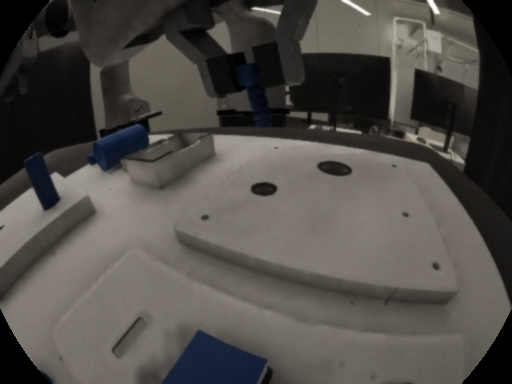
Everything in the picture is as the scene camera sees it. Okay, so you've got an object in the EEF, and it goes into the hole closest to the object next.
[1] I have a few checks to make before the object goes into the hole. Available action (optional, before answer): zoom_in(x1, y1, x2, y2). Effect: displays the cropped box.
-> zoom_in(190, 40, 380, 230)
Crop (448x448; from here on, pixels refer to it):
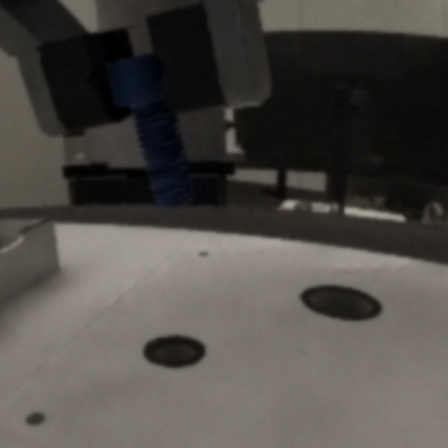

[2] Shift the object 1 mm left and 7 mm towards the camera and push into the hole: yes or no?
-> No. Tilt the object's top 10° right and 6° away from the camera, pivoting on its lower end. Then make that move, and push it straight in.
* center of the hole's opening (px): (174, 350)
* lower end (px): (175, 201)
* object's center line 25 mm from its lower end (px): (145, 75)
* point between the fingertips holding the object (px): (158, 119)
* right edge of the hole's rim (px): (196, 350)
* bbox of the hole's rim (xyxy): [152, 340, 195, 361]
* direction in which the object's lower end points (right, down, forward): [0.22, 0.78, 0.58]
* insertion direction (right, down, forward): [0.05, 0.85, 0.52]
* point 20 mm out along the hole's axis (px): (171, 256)
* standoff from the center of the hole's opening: 29 mm
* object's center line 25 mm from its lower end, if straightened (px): (170, 72)
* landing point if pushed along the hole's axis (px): (179, 333)
